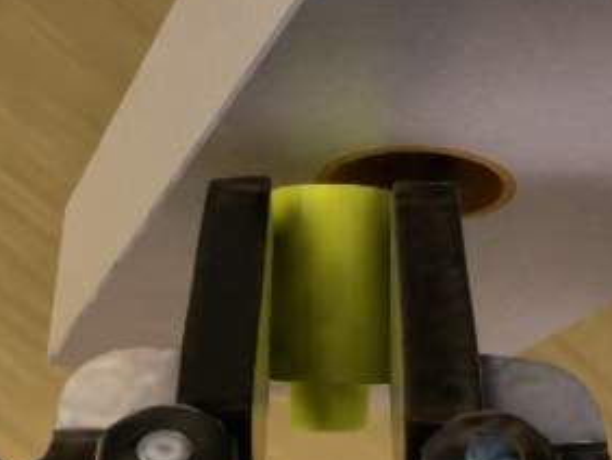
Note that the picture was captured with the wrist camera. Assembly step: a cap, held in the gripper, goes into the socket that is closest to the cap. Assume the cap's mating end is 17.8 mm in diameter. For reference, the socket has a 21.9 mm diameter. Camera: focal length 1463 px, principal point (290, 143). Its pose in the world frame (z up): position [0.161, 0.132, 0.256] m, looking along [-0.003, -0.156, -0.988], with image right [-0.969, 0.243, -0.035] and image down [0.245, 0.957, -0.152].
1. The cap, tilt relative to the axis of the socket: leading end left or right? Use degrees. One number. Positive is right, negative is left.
-1

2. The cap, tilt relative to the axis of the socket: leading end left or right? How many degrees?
Left, 1°

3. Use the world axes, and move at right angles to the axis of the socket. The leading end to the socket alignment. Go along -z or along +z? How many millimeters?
-z, 7 mm

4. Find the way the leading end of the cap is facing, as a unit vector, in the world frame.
[-0.26, -0.96, -0.02]

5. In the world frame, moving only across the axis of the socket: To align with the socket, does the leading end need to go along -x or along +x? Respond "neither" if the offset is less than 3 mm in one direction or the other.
-x

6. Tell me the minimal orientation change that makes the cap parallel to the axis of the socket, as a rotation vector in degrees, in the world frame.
[14, -4, -1]

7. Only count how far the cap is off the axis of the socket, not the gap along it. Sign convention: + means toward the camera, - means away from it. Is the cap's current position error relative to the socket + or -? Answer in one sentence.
The error is +.

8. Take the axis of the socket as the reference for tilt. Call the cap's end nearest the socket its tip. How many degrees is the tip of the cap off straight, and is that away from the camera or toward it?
14°, toward the camera

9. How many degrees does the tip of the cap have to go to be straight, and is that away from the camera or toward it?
14°, away from the camera

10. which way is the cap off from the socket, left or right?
left
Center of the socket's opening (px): (415, 187)
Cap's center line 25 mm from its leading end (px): (330, 406)
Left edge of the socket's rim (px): (327, 184)
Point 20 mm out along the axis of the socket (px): (412, 342)
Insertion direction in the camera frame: [0.05, -0.91, 0.41]
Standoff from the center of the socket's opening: 4 mm
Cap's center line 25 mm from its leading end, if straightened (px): (324, 399)
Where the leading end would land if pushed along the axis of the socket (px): (335, 160)
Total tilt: 14°
